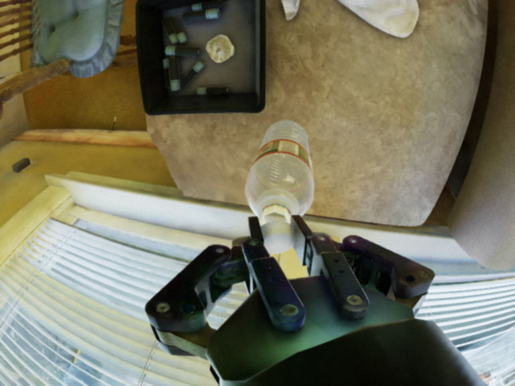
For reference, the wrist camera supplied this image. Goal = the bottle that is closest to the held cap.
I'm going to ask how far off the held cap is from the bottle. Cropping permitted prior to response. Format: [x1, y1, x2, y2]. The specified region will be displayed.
[220, 180, 320, 280]
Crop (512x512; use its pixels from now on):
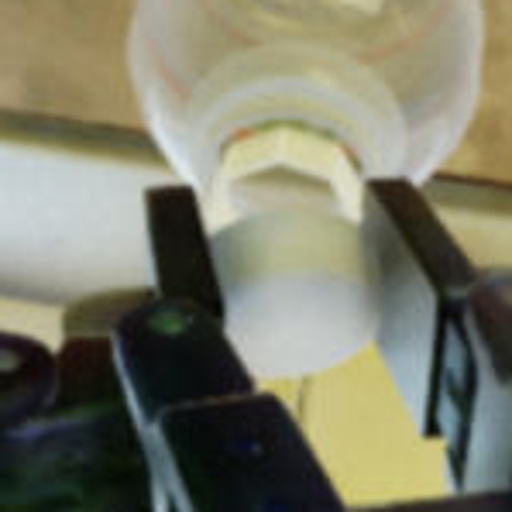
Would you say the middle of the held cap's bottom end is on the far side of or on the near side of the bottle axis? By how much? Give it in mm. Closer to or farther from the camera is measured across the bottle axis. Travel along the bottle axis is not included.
3.5 mm to the far side
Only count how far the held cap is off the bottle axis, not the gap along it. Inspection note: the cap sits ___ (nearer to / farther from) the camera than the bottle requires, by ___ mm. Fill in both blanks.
Farther from, 3.5 mm
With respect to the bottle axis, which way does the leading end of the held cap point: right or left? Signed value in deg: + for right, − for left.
-14
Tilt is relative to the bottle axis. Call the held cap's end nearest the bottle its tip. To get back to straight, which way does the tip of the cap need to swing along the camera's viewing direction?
Away from the camera
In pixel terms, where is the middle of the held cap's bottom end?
(280, 269)
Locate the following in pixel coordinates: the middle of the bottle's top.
(283, 218)
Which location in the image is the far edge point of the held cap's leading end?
(268, 324)
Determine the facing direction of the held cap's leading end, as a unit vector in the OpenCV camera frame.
[-0.09, -0.69, 0.72]
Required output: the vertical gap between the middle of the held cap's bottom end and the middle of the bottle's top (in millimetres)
7.3
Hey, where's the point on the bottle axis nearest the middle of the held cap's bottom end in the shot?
(278, 250)
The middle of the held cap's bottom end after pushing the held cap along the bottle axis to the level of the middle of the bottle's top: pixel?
(285, 237)
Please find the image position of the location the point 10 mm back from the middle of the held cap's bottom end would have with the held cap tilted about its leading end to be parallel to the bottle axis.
(273, 317)
